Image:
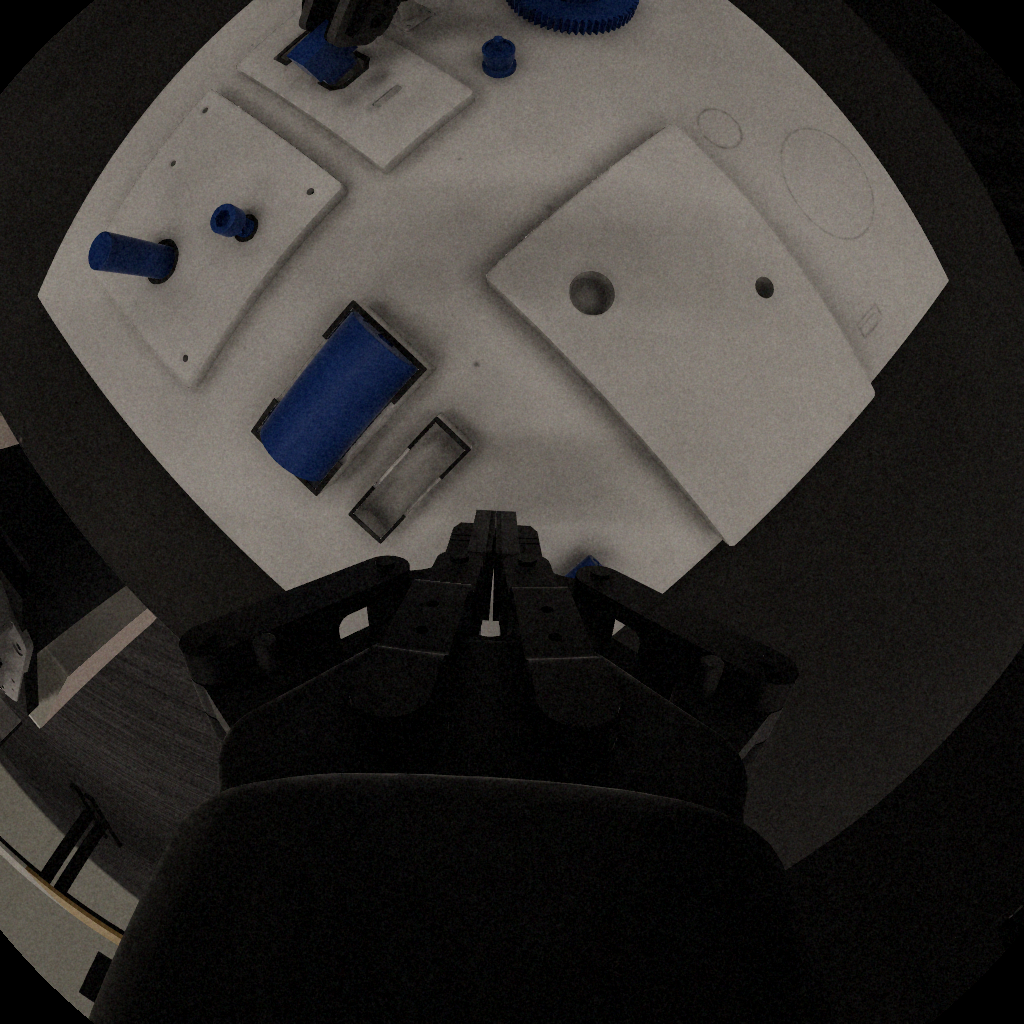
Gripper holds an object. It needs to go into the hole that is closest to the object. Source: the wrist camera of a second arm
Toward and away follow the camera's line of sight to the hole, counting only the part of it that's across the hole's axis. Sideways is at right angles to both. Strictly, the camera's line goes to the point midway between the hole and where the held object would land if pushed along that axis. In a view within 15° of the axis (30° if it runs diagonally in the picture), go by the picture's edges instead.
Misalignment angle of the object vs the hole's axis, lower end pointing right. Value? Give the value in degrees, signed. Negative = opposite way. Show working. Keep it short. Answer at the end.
Lower end at [340, 70]
20 mm back along its center line: [321, 49]
If it were straight, that would be at [325, 45]
The difference has a component of 5.8 px left
At about 2.59 px/mm, that's 5.8 / 2.59 = 2.2 mm
Its back end leans asin(2.2 / 20) = 6° that way, so its lower end points right
So: 6
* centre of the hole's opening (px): [346, 72]
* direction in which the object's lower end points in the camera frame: [0.08, -0.38, 0.92]
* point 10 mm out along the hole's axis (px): [339, 60]
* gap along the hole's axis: 4.0 mm
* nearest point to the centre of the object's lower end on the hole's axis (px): [343, 67]
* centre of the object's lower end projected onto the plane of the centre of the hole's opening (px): [343, 74]
